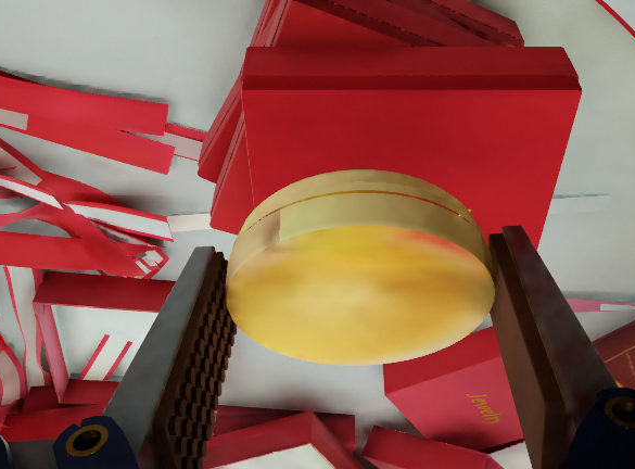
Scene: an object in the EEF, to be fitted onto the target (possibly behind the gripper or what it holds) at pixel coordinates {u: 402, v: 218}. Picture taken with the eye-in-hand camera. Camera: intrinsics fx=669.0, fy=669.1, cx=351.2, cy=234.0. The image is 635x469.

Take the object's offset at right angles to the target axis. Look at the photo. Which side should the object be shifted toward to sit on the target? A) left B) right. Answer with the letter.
B
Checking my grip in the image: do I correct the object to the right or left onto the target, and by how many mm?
Right, 12.1 mm
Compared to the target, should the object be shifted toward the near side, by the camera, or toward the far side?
Toward the far side, 26.6 mm.
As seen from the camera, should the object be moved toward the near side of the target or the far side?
far
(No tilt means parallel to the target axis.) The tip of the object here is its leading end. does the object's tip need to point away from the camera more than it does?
yes
